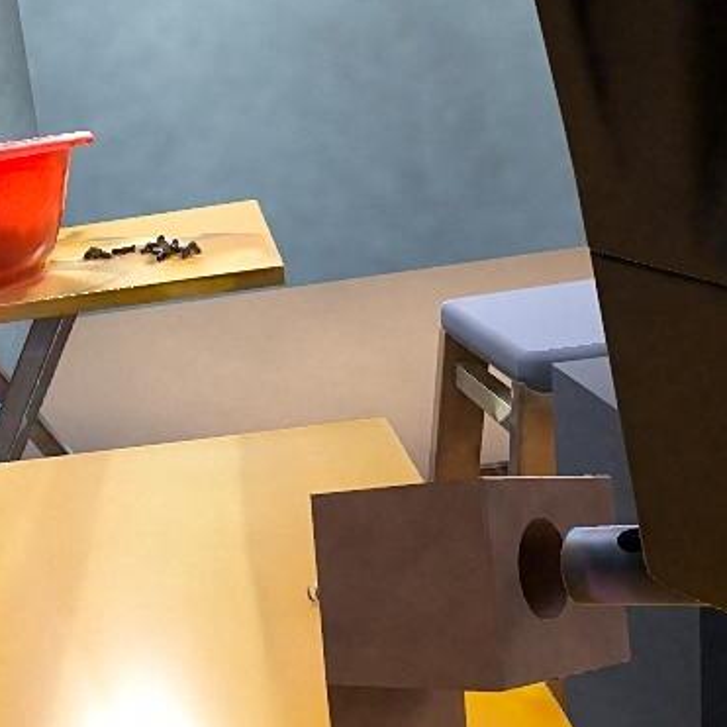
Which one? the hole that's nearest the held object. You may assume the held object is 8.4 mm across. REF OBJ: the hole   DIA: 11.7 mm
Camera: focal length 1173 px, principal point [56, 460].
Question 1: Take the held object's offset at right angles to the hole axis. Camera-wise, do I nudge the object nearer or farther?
farther
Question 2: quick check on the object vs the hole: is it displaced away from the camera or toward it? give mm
toward the camera, 2.6 mm
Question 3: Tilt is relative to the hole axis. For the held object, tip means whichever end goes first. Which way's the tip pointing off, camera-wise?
Toward the camera.
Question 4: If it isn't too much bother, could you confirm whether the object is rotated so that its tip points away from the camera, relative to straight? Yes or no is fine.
No
